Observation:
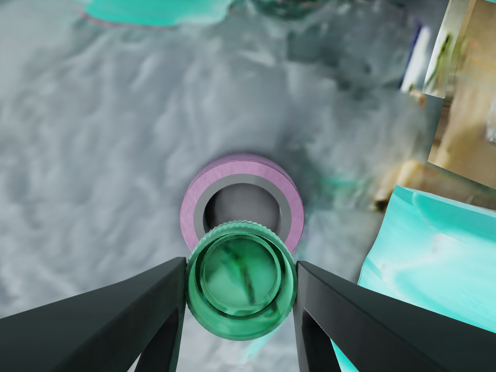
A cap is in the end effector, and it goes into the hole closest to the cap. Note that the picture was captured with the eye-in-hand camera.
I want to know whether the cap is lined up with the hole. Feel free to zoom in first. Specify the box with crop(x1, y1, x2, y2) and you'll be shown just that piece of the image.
crop(100, 102, 370, 372)
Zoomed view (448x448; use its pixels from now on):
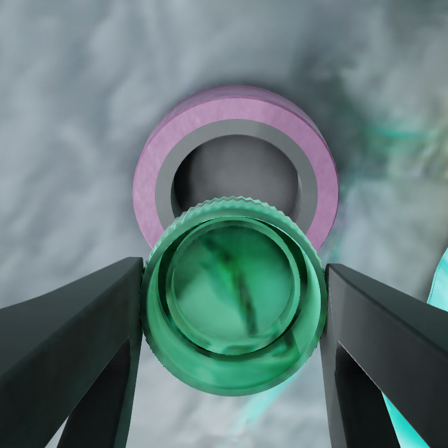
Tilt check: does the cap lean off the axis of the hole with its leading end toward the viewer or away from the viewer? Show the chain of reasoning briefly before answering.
Leading end at (232, 278)
10 mm back along its center line: (233, 291)
If it were straight, that would be at (233, 307)
The difference has a component of 14.3 px toward the viewer
At about 5.1 px/mm, that's 14.3 / 5.1 = 2.8 mm
Its rear end leans asin(2.8 / 10) = 16° that way, so its leading end points away from the viewer
Answer: away
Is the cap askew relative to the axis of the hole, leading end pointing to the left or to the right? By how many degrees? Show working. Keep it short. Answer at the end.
Leading end at (232, 278)
10 mm back along its center line: (233, 291)
If it were straight, that would be at (233, 307)
The difference has a component of 0.6 px to the right
At about 5.77 px/mm, that's 0.6 / 5.77 = 0.1 mm
Its rear end leans asin(0.1 / 10) = 1° that way, so its leading end points to the left
Answer: left, 1°
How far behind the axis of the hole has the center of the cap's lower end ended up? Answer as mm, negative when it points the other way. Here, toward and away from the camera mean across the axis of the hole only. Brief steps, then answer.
Leading end at (232, 278), hole at (236, 197)
Gap along the axis ≈ 43.7 mm
Pushed straight in, it lands at (231, 193)
Its miss has a component of 4.6 px toward the viewer
Scale that way ≈ 3.62 px/mm
Offset = 4.6 / 3.62 = 1.3 mm
Answer: -1.3
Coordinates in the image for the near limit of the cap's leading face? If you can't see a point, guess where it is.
(230, 195)
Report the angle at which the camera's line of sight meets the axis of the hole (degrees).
22°
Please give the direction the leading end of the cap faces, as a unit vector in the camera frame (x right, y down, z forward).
[-0.03, -0.01, 1.00]
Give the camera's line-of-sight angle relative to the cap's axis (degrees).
13°
